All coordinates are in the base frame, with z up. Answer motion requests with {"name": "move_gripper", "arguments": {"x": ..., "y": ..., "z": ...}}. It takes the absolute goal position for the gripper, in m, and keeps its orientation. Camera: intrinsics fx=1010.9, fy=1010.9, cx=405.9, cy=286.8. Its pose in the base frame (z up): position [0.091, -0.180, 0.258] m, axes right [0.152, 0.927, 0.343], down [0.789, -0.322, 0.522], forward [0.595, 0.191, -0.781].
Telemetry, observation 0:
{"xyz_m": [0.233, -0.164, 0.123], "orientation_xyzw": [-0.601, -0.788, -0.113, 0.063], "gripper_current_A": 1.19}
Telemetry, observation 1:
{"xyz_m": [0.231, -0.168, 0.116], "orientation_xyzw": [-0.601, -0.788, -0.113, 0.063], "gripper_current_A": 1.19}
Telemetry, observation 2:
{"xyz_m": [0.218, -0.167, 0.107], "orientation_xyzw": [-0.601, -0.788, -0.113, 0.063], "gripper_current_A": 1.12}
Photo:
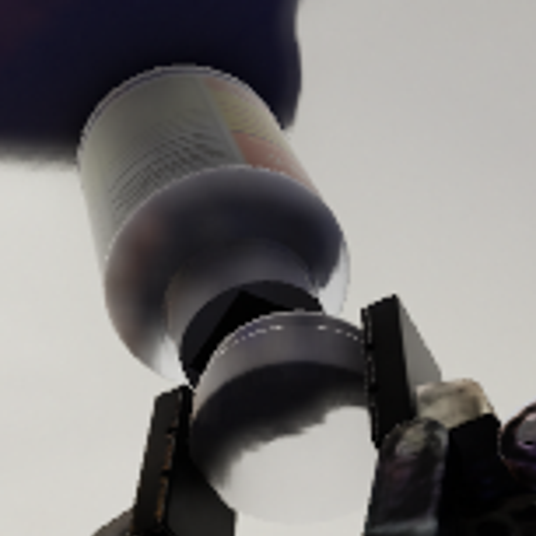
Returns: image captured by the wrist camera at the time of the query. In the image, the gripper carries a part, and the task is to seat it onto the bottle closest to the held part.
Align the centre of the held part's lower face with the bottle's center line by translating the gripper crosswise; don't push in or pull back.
{"name": "move_gripper", "arguments": {"x": 0.220, "y": -0.172, "z": 0.107}}

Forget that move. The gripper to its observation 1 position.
{"name": "move_gripper", "arguments": {"x": 0.231, "y": -0.168, "z": 0.116}}

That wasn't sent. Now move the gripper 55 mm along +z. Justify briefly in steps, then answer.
Now at [0.218, -0.167, 0.107]
Move by [0.000, 0.000, 0.055]
x: 0.218 + 0.000 = 0.218
y: -0.167 + 0.000 = -0.167
z: 0.107 + 0.055 = 0.162
So: {"name": "move_gripper", "arguments": {"x": 0.218, "y": -0.167, "z": 0.162}}
